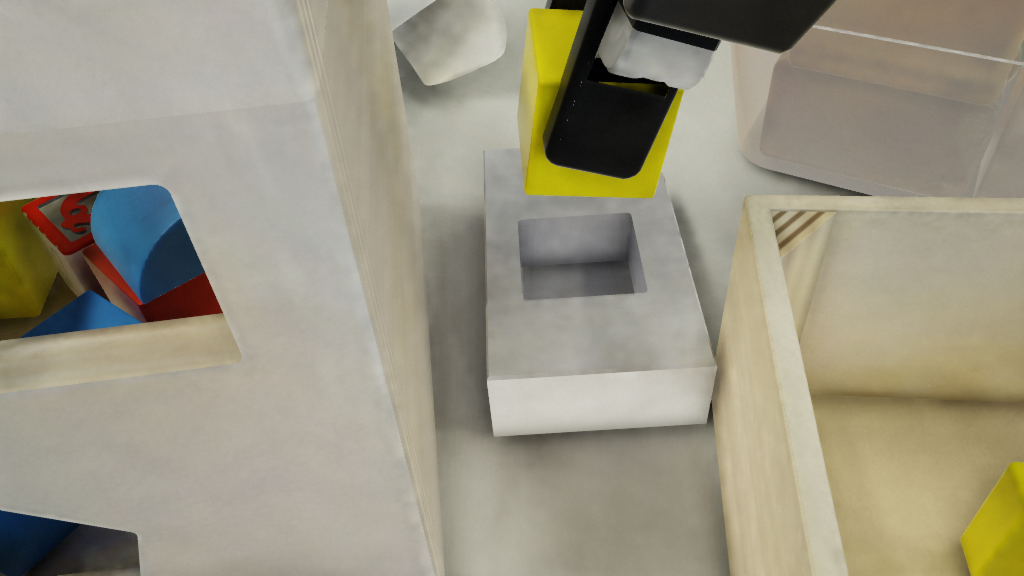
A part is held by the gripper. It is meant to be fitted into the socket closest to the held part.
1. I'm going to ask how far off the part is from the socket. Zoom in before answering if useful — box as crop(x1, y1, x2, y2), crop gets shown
crop(450, 60, 740, 350)
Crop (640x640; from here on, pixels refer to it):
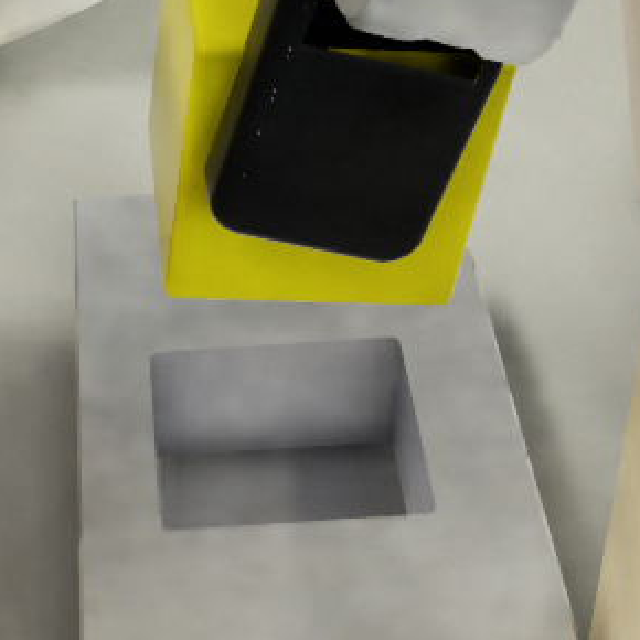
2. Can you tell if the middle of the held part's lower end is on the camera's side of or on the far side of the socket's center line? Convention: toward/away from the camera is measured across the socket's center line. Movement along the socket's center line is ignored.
far side
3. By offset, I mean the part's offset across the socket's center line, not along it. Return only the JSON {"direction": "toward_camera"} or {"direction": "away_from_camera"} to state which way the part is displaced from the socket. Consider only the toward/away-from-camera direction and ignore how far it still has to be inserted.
{"direction": "away_from_camera"}
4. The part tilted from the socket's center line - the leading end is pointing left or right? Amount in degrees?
left, 8 deg
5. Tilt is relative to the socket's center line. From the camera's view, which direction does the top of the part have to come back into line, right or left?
Left
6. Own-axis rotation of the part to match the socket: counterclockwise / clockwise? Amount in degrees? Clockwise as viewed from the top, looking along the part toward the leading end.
clockwise, 1 deg
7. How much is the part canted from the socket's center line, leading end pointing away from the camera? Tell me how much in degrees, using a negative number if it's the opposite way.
2
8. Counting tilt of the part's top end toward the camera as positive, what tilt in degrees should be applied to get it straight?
-2°
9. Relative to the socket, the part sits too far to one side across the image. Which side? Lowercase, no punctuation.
right
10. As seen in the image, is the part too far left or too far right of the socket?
Too far right
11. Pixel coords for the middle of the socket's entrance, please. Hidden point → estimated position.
[285, 428]
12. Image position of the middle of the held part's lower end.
[291, 214]
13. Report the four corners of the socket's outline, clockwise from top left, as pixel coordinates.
[149, 352], [398, 336], [437, 513], [160, 531]
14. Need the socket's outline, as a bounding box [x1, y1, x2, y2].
[149, 336, 437, 531]
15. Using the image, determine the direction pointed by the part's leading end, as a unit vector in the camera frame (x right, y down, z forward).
[-0.09, 0.68, 0.73]
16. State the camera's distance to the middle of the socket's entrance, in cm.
21.4 cm
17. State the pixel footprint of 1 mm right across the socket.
8.3
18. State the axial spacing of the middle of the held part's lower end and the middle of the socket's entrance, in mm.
30 mm
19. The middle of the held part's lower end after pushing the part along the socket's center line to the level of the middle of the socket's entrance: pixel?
[290, 417]
